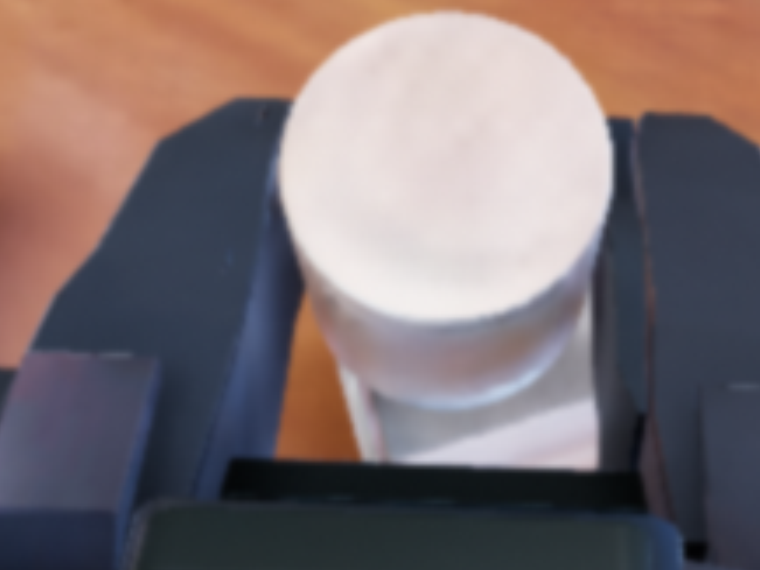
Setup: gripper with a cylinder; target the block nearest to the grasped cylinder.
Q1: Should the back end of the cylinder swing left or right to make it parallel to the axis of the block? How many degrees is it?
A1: 0.0°
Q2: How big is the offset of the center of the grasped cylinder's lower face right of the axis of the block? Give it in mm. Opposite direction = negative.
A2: -4.4
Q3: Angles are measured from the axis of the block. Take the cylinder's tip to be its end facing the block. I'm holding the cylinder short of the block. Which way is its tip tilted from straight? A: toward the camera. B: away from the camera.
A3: B
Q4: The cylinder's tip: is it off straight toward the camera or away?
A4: Away, by 8.7°.
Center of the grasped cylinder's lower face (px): (448, 267)
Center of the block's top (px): (488, 295)
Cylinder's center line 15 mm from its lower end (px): (447, 215)
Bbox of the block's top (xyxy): [319, 150, 670, 467]
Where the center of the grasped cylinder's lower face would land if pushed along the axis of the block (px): (448, 299)
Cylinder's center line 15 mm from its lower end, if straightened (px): (448, 194)
